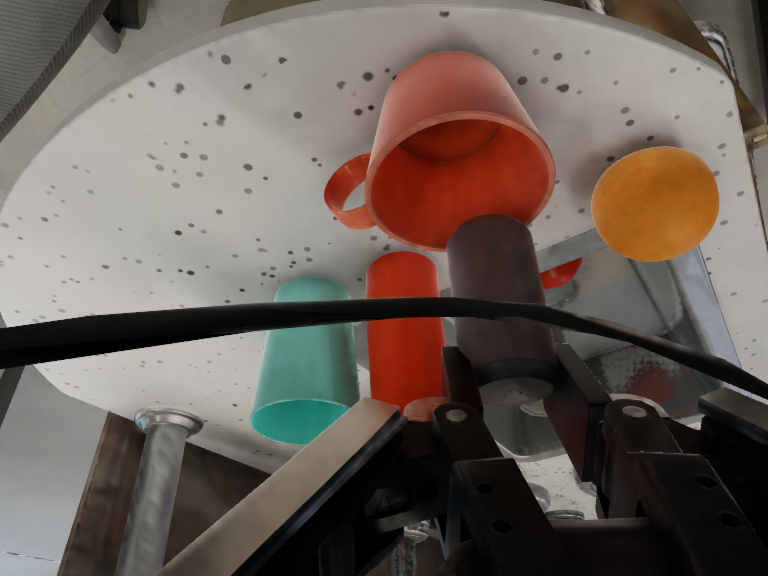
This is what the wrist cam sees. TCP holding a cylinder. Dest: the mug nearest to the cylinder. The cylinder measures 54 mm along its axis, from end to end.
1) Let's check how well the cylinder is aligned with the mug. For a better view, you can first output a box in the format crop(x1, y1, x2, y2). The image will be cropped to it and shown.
crop(250, 10, 690, 450)
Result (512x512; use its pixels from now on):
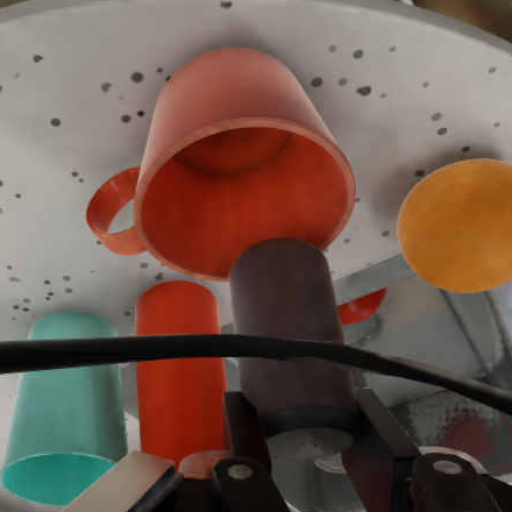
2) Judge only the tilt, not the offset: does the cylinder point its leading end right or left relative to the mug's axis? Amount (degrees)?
Right, 1.2 deg
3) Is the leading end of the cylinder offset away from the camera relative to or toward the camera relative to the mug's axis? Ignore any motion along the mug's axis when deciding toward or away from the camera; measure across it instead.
Away
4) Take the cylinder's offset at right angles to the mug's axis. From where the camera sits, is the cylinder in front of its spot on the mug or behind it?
behind
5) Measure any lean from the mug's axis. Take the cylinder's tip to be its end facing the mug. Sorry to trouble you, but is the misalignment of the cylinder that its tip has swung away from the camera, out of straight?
No
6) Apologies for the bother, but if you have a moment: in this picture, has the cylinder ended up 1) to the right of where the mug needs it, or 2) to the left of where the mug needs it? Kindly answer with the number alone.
1
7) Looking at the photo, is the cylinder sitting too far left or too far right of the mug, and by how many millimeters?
Too far right, 6.5 mm
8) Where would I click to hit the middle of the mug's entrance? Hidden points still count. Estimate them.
(243, 211)
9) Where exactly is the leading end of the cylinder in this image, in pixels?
(276, 262)
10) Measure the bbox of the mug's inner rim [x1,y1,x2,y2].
[141, 126, 346, 277]
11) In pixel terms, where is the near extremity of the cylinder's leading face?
(272, 235)
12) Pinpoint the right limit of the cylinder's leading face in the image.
(321, 254)
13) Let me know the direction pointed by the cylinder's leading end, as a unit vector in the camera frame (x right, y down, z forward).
[-0.03, -0.85, 0.52]
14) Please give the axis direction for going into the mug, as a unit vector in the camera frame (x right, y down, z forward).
[-0.03, -0.80, 0.60]
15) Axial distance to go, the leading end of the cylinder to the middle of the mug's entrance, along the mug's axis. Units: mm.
3.3 mm
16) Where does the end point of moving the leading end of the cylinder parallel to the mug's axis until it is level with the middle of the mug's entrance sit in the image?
(274, 253)
